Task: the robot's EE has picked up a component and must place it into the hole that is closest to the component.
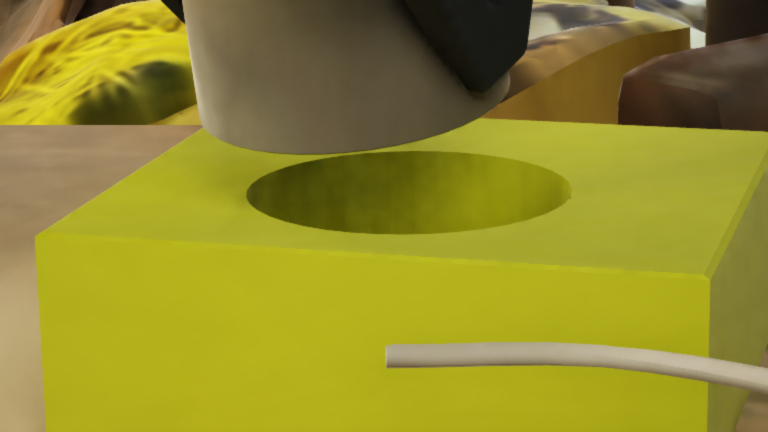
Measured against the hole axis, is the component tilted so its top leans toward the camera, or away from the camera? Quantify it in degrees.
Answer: Toward, 7°
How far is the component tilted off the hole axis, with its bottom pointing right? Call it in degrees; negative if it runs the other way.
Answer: 5
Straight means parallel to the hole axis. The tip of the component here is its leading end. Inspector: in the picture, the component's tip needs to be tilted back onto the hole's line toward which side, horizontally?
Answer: Left
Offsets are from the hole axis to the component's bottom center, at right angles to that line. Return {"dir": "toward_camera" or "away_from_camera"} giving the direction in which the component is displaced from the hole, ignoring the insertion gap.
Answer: {"dir": "away_from_camera"}
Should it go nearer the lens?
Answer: Yes
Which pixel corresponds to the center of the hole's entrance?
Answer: (408, 189)
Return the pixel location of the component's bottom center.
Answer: (354, 99)
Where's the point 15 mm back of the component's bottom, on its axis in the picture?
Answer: (345, 19)
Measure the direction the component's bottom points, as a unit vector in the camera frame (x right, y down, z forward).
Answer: [0.11, 0.92, 0.37]
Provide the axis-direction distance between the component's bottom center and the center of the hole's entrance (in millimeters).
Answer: 16.2 mm
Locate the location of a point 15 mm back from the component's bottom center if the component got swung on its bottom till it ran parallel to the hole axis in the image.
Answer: (353, 16)
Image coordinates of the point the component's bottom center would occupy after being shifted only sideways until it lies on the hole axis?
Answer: (407, 101)
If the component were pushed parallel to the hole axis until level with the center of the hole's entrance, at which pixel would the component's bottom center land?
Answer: (356, 187)
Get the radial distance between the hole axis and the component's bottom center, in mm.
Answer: 9.7 mm
